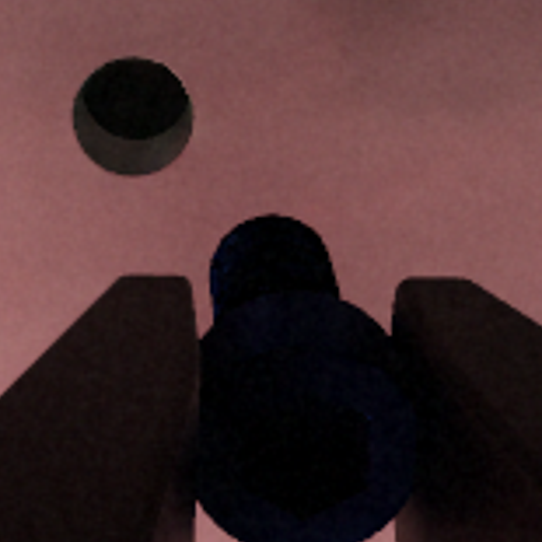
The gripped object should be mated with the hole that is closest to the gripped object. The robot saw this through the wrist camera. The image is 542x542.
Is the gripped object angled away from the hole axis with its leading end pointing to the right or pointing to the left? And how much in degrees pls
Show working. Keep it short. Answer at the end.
Leading end at [269, 270]
20 mm back along its center line: [292, 389]
If it were straight, that would be at [288, 361]
The difference has a component of 5.3 px to the right
At about 17.77 px/mm, that's 5.3 / 17.77 = 0.3 mm
Its tail end leans asin(0.3 / 20) = 1° that way, so its leading end points to the left
Final answer: Left, 1°
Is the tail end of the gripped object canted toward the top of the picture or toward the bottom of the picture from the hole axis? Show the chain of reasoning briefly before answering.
Leading end at [269, 270]
20 mm back along its center line: [292, 389]
If it were straight, that would be at [288, 361]
The difference has a component of 28.7 px toward the bottom of the picture
At about 16.92 px/mm, that's 28.7 / 16.92 = 1.7 mm
Its tail end leans asin(1.7 / 20) = 5° that way, so its leading end points toward the top of the picture
Final answer: Down
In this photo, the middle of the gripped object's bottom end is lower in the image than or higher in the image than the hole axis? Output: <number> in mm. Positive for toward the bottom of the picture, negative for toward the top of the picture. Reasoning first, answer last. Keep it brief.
Leading end at [269, 270], hole at [133, 117]
Gap along the axis ≈ 21.0 mm
Pushed straight in, it lands at [256, 199]
Its miss has a component of 82.5 px toward the bottom of the picture
Scale that way ≈ 12.89 px/mm
Offset = 82.5 / 12.89 = 6.4 mm
Final answer: 6.4
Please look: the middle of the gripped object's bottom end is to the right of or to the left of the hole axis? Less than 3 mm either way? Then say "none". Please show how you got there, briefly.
Leading end at [269, 270], hole at [133, 117]
Gap along the axis ≈ 21.0 mm
Pushed straight in, it lands at [256, 199]
Its miss has a component of 123.0 px to the right
Scale that way ≈ 13.13 px/mm
Offset = 123.0 / 13.13 = 9.4 mm
Final answer: Right
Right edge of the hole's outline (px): [193, 117]
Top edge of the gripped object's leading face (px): [271, 210]
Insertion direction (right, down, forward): [0.01, -0.26, 0.97]
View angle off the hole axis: 10°
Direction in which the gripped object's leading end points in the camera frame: [-0.01, -0.34, 0.94]
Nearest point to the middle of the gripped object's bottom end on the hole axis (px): [127, 175]
